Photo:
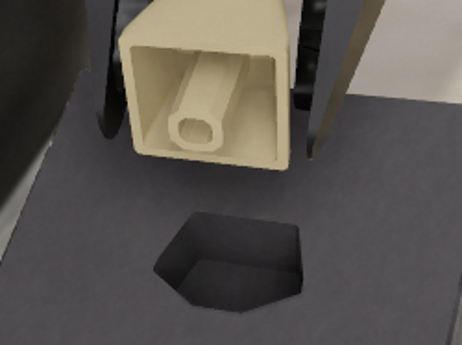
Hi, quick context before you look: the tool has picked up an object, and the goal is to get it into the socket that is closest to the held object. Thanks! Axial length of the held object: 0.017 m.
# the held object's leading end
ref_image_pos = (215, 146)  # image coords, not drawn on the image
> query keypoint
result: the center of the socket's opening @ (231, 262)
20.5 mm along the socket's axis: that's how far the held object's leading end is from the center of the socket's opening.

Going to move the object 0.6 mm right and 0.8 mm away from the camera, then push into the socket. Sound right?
Not yet. That move goes the wrong way. Tilt the object's back end 3.3° towards the camera, pivoting on its leading end. Move the object 0.6 mm right and 0.8 mm towards the camera. Then push it straight in.
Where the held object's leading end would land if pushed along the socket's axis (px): (225, 258)
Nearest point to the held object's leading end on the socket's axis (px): (221, 151)
